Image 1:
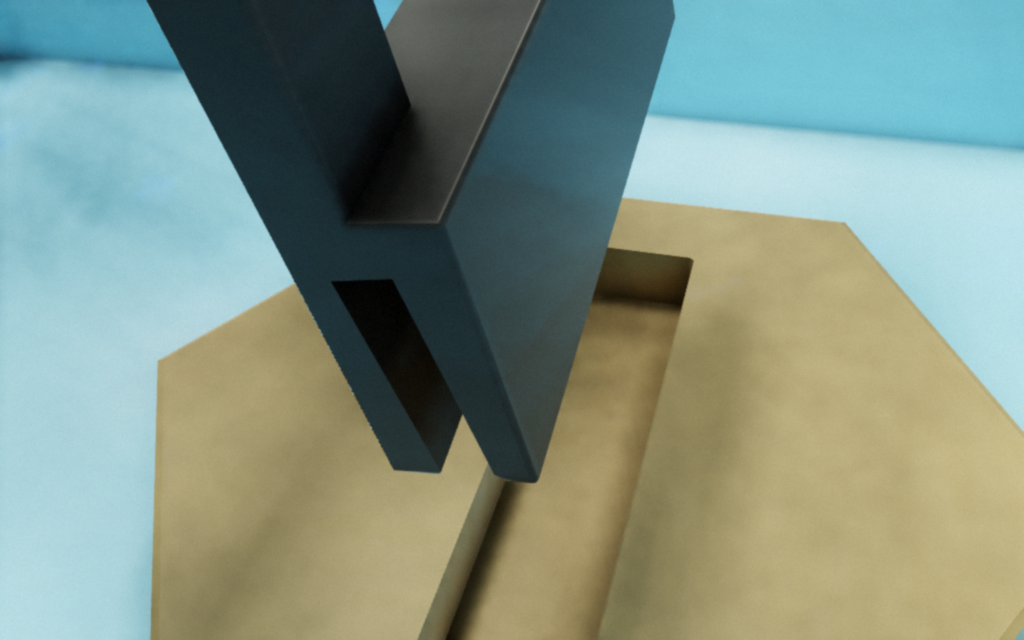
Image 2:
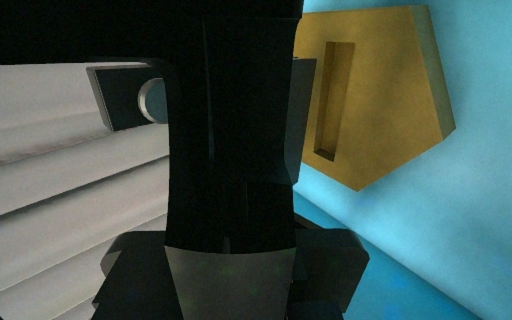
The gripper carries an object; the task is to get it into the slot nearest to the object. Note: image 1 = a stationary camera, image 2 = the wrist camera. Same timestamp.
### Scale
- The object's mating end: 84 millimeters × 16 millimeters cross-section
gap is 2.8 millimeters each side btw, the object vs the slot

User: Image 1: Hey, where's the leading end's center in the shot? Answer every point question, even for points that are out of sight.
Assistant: (560, 204)

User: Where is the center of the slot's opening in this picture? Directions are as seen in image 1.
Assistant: (575, 429)

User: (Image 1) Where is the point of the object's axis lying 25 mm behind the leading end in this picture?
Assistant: (514, 28)

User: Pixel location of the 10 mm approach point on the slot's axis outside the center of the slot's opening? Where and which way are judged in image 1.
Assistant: (573, 382)

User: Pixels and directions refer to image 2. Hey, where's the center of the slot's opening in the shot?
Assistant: (330, 108)

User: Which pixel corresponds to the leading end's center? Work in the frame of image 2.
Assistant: (296, 126)

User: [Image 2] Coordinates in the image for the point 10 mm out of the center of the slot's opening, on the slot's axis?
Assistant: (322, 111)

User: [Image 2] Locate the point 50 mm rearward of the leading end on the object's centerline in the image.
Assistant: (242, 148)

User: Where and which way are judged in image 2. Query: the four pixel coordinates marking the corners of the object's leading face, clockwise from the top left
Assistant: (293, 56), (317, 58), (298, 182), (281, 174)

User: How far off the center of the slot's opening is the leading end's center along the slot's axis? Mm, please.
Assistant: 39.3 mm

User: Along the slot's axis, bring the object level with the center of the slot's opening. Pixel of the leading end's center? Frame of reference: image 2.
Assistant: (331, 111)

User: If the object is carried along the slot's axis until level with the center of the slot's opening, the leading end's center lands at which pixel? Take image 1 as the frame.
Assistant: (567, 420)

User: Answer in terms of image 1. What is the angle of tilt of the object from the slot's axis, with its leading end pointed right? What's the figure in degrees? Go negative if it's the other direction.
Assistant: +10

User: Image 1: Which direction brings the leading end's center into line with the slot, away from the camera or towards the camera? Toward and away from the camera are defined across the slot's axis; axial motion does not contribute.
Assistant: Towards

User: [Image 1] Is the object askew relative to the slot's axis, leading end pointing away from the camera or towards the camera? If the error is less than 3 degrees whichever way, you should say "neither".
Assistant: Away

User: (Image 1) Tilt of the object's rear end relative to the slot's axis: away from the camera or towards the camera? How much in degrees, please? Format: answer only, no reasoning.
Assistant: Towards, 4 degrees

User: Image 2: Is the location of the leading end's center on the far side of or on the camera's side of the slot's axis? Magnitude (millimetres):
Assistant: Camera's side, 0.4 mm
